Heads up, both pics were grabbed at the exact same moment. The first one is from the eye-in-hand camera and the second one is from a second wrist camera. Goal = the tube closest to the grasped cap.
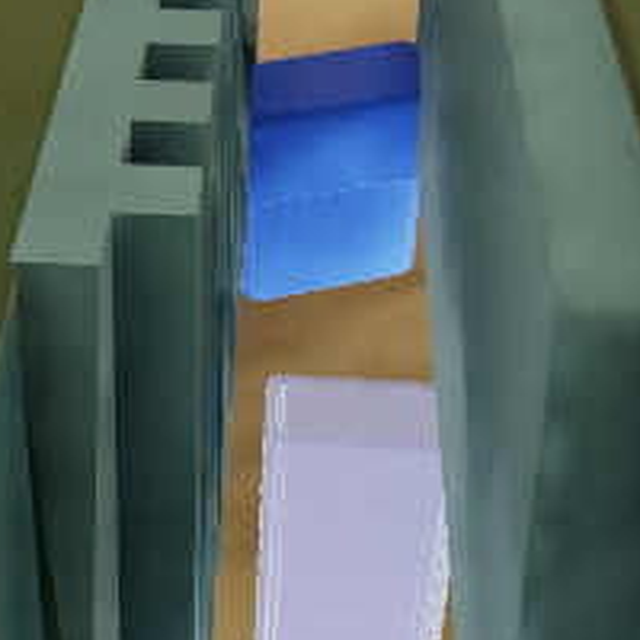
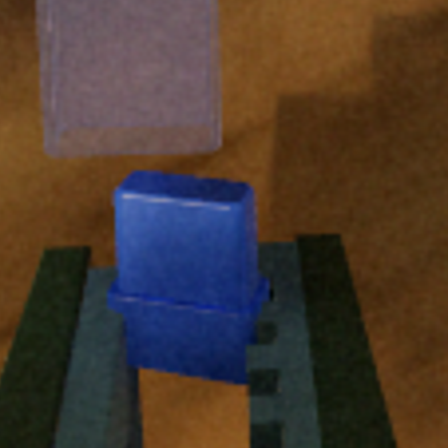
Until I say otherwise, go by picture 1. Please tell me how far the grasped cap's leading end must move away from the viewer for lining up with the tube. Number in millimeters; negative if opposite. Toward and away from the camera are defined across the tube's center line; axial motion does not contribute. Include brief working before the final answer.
Picture 1: leading end at [322, 267], tube at [366, 412]
Picture 2: leading end at [184, 186], tube at [135, 138]
Let g be the gap along the axis, d the offset away from picture 1's camera, and s the offset to the right in picture 1
s ≈ -2.9 mm
In picture 1 it looks 7.2 mm out along the axis: 0.66 g + 0.75 d + 0.02 s = 7.2
In picture 2 it looks 3.4 mm out along the axis: 0.91 g - 0.41 d - 0.02 s = 3.4
Solving: g = 5.8 mm, d = 4.6 mm
Answer: -4.6
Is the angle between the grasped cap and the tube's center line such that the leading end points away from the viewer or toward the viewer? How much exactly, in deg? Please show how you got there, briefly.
If it were straight, the grasped cap would be seen about 46° from end-on
It's seen about 46° from end-on
Its back end leans 46 - 46 = 0°
Answer: 0 degrees
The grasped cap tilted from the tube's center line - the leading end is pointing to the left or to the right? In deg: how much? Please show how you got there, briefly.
Leading end at [322, 267]
10 mm back along its center line: [329, 120]
If it were straight, that would be at [331, 121]
The difference has a component of 2.0 px to the left
At about 20.01 px/mm, that's 2.0 / 20.01 = 0.1 mm
Its back end leans asin(0.1 / 10) = 1° that way, so its leading end points to the right
Answer: right, 1 degree
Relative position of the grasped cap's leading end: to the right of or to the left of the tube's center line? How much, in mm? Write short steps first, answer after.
Leading end at [322, 267], tube at [366, 412]
Gap along the axis ≈ 5.7 mm
Pushed straight in, it lands at [317, 343]
Its miss has a component of 53.5 px to the left
Scale that way ≈ 18.57 px/mm
Offset = 53.5 / 18.57 = 2.9 mm
Answer: left, 2.9 mm
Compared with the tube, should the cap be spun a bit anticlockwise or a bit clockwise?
clockwise
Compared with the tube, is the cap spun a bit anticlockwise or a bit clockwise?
anticlockwise
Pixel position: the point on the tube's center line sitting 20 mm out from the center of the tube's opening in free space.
[392, 117]
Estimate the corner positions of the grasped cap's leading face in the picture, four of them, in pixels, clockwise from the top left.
[229, 261], [394, 230], [415, 274], [246, 307]
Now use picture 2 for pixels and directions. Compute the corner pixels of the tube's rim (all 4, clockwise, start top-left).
[63, 127], [212, 122], [212, 148], [53, 154]
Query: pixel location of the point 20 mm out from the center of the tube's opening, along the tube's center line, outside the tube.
[147, 428]
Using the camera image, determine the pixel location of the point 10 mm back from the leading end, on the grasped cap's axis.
[190, 320]
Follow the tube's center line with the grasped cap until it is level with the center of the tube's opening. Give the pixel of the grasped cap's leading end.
[181, 106]
